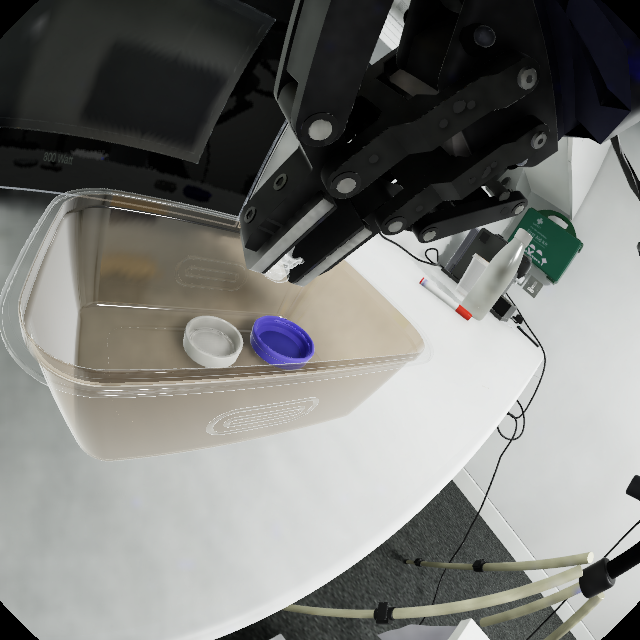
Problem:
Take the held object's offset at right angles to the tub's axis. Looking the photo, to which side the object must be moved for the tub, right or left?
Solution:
Left
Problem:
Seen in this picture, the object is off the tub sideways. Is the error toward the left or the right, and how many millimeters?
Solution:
Toward the right, 2.2 mm
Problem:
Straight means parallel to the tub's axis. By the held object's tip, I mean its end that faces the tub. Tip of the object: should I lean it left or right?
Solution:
Right.
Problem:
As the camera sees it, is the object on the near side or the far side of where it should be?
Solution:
the near side
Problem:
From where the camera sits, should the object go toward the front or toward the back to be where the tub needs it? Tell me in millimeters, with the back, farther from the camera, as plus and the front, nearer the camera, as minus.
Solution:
+4.1 mm
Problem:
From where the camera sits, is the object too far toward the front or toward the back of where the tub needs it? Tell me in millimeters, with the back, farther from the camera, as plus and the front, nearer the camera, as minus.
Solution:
-4.1 mm
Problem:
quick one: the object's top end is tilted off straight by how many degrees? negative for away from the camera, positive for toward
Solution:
+4°
